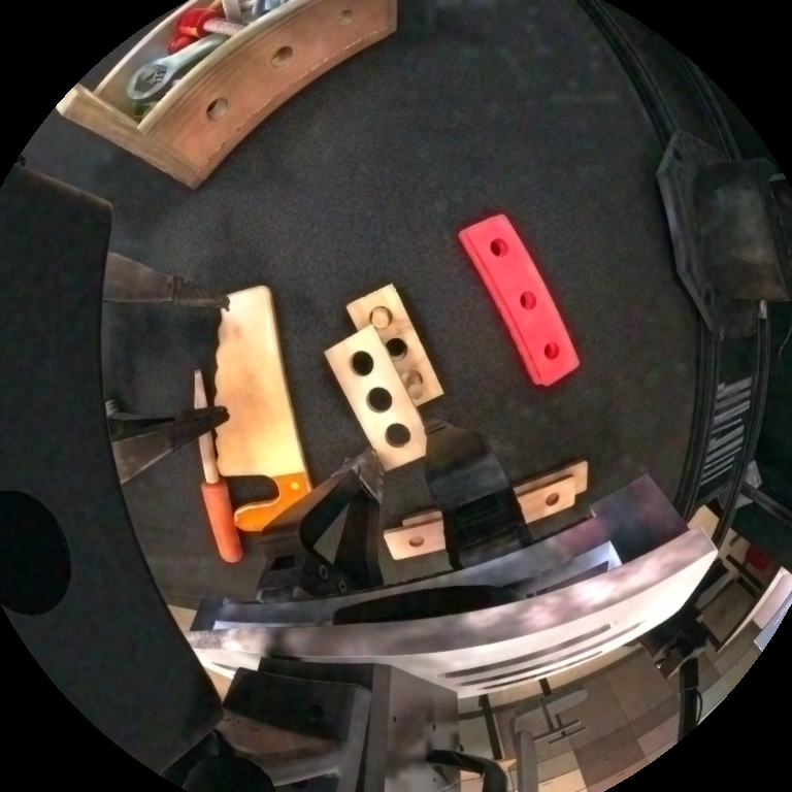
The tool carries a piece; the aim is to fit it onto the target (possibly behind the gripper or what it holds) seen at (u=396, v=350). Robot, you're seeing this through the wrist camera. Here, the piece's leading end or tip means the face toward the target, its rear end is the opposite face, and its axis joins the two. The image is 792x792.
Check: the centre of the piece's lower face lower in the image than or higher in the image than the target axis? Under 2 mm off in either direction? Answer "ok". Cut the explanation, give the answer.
lower
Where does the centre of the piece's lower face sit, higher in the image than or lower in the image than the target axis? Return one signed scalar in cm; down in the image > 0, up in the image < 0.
2.24
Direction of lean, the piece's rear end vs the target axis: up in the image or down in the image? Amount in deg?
3 deg up
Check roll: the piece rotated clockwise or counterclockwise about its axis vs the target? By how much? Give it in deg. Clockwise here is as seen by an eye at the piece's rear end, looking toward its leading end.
2 deg counterclockwise
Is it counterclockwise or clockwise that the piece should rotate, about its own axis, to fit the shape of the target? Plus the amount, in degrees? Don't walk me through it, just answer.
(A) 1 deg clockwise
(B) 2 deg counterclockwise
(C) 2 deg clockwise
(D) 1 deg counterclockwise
C
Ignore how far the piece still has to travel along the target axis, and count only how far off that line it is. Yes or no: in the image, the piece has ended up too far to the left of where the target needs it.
Yes
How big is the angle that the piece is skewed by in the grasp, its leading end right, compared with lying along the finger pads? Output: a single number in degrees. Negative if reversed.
0
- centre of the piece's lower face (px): (381, 399)
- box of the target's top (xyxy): [345, 282, 444, 414]
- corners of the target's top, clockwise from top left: (345, 306), (392, 282), (444, 393), (399, 414)
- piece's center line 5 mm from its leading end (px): (379, 401)
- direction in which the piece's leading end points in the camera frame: [0.18, -0.19, 0.97]
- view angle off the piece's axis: 17 deg
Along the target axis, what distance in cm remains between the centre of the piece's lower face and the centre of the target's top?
Can't tell exactly when looking along the axis: roughly 1.50 to 3.30 cm. A side view would settle it.
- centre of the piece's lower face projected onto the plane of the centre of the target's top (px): (382, 389)
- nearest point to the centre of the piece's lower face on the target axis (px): (397, 354)
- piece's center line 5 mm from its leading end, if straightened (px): (381, 401)
